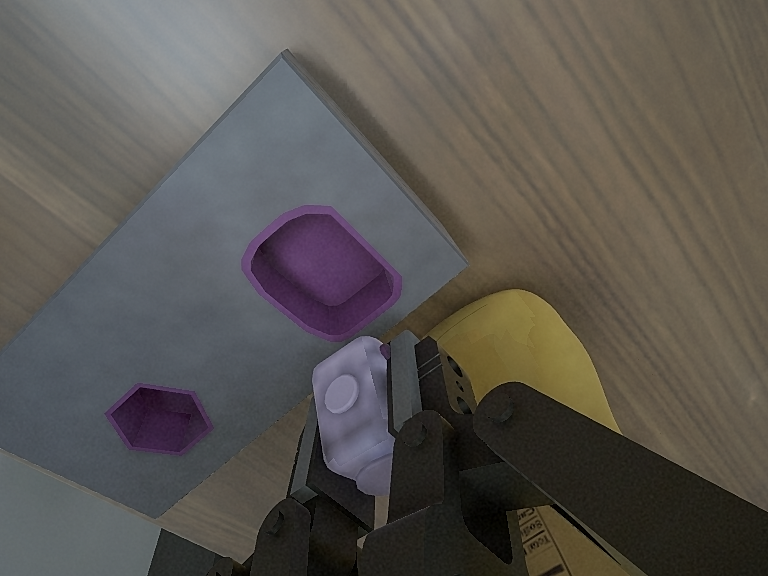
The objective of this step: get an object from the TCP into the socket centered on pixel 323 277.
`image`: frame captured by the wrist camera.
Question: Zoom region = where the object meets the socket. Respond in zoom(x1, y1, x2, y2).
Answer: zoom(140, 160, 550, 570)
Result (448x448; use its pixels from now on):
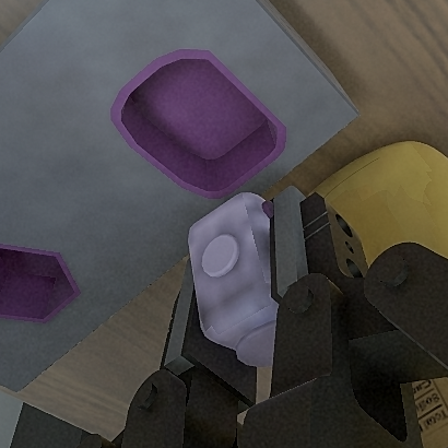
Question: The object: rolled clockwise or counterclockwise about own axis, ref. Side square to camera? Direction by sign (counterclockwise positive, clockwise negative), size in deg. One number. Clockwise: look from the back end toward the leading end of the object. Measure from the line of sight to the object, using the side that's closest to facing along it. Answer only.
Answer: 31
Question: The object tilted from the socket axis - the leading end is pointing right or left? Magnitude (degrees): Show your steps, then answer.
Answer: Leading end at (251, 227)
20 mm back along its center line: (266, 291)
If it were straight, that would be at (260, 279)
The difference has a component of 5.0 px right
At about 4.16 px/mm, that's 5.0 / 4.16 = 1.2 mm
Its back end leans asin(1.2 / 20) = 3° that way, so its leading end points left
=> 3 degrees left
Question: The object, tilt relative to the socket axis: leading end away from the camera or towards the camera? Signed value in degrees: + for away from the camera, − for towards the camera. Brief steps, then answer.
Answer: If it were straight, the object would be seen about 39° from end-on
It's seen about 52° from end-on
Its back end leans 52 - 39 = 13° away from the camera, so its leading end points towards the camera
=> -13
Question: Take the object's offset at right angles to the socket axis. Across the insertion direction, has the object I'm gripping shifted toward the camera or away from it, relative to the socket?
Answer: It has shifted away from the camera.
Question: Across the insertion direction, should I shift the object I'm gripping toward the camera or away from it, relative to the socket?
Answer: I should shift it toward the camera.
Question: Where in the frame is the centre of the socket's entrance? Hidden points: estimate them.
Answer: (200, 128)
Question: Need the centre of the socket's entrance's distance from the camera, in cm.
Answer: 13.8 cm
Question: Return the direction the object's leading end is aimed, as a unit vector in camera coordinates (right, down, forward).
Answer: [-0.21, -0.65, 0.73]
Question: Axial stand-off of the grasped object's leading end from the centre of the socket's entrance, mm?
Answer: 13.6 mm
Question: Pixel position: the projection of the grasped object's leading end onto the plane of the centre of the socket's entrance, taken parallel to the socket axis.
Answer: (246, 198)
